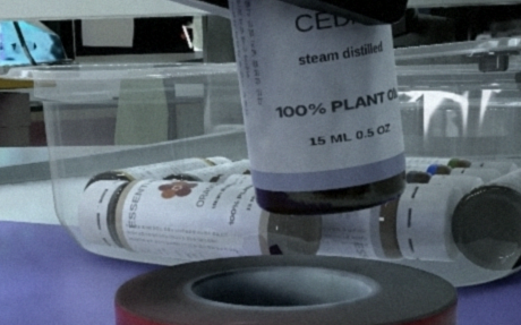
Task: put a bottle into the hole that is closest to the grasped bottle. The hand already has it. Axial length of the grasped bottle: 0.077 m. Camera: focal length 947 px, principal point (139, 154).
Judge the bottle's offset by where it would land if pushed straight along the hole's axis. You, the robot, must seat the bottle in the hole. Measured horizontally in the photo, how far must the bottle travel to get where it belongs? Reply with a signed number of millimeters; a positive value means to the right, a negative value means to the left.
-8.0 mm

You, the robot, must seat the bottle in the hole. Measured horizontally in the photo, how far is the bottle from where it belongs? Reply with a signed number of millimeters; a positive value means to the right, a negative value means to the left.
+8.0 mm

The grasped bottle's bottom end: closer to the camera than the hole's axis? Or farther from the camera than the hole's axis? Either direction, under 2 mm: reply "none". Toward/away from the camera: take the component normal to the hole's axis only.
Farther

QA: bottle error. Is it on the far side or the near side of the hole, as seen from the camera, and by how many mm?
Far side, 5.1 mm

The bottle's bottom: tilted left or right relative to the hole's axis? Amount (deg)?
Right, 6°

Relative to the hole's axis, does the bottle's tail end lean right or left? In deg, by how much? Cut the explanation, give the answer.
Left, 6°

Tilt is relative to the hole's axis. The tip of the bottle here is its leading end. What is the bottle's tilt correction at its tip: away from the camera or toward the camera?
The tip needs 5° toward the camera.

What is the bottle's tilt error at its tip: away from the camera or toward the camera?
The tip is off by 5° away from the camera.

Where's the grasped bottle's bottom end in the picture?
(330, 199)

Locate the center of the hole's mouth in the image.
(280, 286)

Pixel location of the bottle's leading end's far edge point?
(328, 185)

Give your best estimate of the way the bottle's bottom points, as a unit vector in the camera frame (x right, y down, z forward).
[0.15, 0.98, 0.14]

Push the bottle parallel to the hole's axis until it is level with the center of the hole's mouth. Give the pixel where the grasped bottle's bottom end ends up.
(332, 279)

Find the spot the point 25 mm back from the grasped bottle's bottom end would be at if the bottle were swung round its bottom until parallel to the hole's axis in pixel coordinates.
(327, 38)

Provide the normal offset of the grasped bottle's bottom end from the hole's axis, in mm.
9.5 mm
